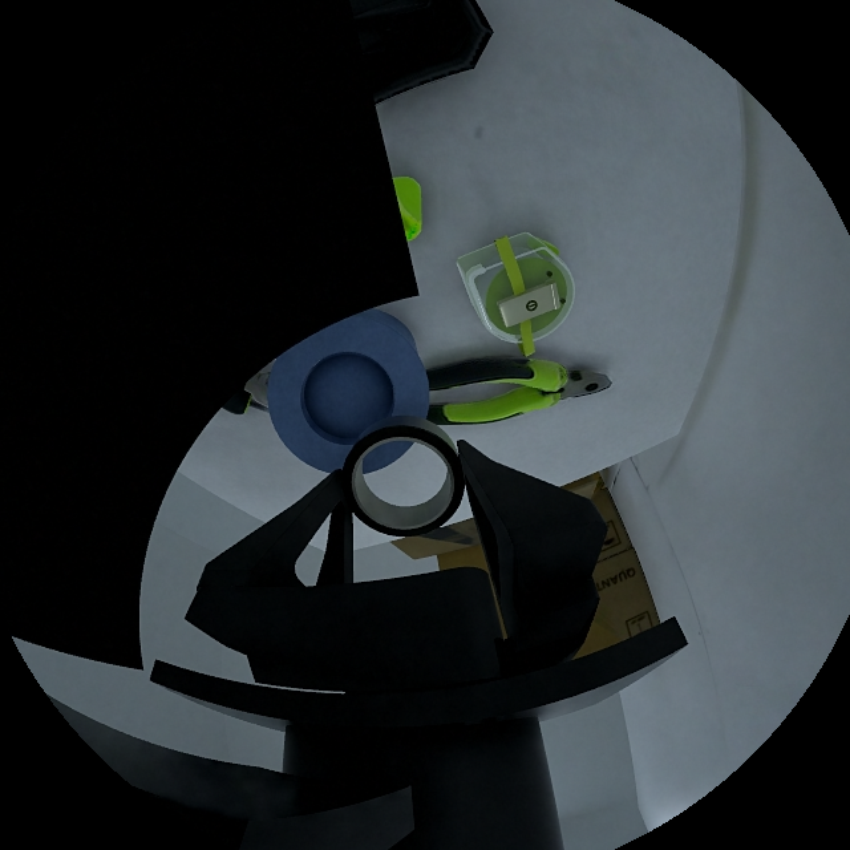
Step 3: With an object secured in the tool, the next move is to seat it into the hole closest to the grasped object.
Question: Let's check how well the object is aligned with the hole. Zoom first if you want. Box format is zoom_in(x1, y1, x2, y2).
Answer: zoom_in(250, 300, 530, 580)
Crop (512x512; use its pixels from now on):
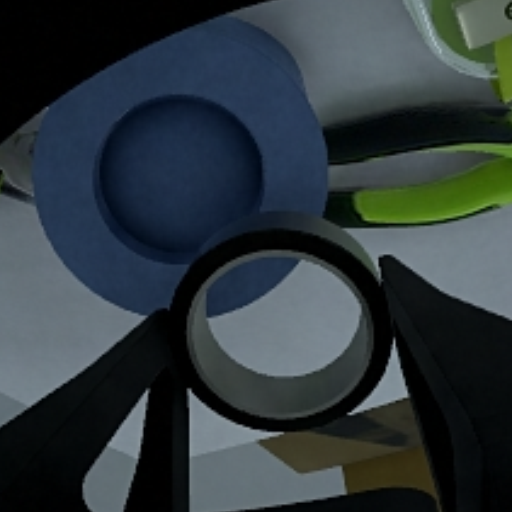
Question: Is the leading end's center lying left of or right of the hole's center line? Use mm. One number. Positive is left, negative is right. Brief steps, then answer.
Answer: Leading end at [282, 308], hole at [178, 182]
Gap along the axis ≈ 36.8 mm
Pushed straight in, it lands at [269, 258]
Its miss has a component of 87.5 px right
Scale that way ≈ 3.31 px/mm
Offset = 87.5 / 3.31 = 26.4 mm
Answer: -26.4
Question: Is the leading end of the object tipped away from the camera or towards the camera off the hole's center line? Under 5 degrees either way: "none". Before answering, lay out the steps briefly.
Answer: Leading end at [282, 308]
10 mm back along its center line: [281, 325]
If it were straight, that would be at [287, 326]
The difference has a component of 1.6 px towards the camera
At about 3.78 px/mm, that's 1.6 / 3.78 = 0.4 mm
Its back end leans asin(0.4 / 10) = 2° that way, so its leading end points away from the camera
Answer: none
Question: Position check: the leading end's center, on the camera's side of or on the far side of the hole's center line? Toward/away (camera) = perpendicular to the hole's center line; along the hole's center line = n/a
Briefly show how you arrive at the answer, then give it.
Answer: Leading end at [282, 308], hole at [178, 182]
Gap along the axis ≈ 36.8 mm
Pushed straight in, it lands at [269, 258]
Its miss has a component of 81.8 px away from the camera
Scale that way ≈ 3.19 px/mm
Offset = 81.8 / 3.19 = 25.6 mm
Answer: Far side
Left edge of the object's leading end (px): [183, 309]
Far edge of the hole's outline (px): [184, 264]
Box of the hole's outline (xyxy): [92, 94, 265, 264]
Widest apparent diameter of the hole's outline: 173 px
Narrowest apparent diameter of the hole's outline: 169 px
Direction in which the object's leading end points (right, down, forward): [-0.02, -0.26, 0.97]
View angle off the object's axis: 23 degrees
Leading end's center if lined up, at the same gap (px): [168, 216]
